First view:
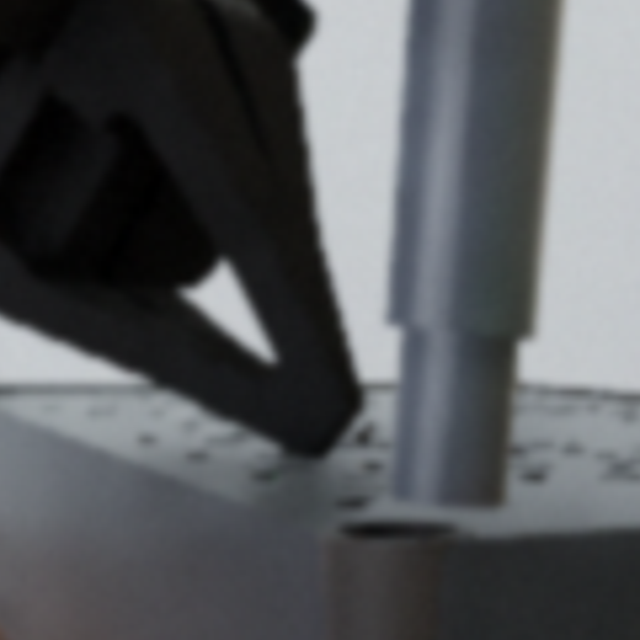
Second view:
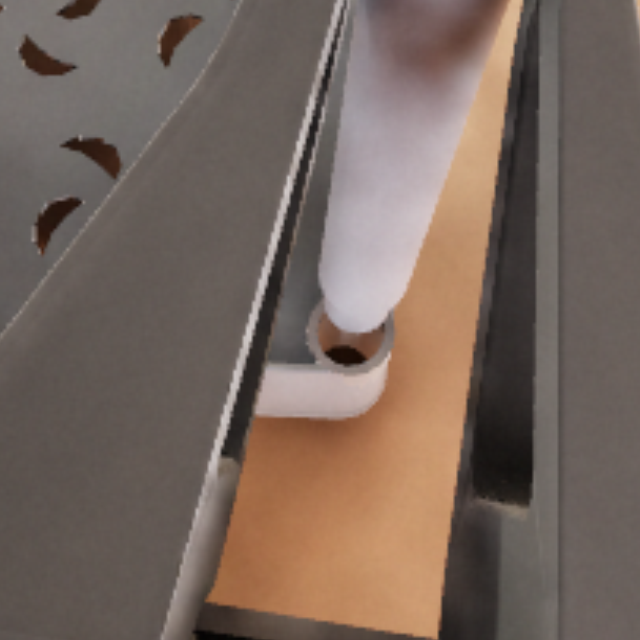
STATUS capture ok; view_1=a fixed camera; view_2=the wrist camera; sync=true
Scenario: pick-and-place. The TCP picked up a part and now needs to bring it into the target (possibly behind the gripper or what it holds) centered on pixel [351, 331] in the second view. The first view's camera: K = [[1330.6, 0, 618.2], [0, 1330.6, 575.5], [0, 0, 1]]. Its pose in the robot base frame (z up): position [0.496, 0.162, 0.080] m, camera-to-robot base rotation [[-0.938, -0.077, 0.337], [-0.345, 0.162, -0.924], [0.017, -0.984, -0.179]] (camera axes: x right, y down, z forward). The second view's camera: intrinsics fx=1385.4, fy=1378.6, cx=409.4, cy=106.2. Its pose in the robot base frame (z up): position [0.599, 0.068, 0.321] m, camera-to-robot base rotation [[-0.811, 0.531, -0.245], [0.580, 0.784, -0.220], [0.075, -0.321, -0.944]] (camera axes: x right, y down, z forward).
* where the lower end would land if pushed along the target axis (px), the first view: [447, 528]
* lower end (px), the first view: [447, 500]
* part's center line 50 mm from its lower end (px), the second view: [378, 214]
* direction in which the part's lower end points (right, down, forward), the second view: [-0.10, 0.40, 0.91]
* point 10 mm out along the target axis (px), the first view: [397, 436]
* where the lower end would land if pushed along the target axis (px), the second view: [356, 303]
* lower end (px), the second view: [357, 300]

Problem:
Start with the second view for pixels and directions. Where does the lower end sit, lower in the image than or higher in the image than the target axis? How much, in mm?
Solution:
higher, 5 mm

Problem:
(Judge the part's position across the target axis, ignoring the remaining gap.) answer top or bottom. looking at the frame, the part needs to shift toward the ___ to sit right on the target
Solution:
bottom
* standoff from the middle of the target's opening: 3 mm

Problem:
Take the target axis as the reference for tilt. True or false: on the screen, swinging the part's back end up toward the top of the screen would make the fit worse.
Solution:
True

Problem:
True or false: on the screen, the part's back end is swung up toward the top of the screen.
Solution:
True
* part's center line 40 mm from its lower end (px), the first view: [477, 118]
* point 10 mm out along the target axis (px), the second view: [353, 322]
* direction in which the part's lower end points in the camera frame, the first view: [-0.10, 0.98, 0.15]
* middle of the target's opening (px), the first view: [398, 530]

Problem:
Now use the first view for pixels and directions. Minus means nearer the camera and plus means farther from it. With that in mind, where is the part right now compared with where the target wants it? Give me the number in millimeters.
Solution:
+2 mm
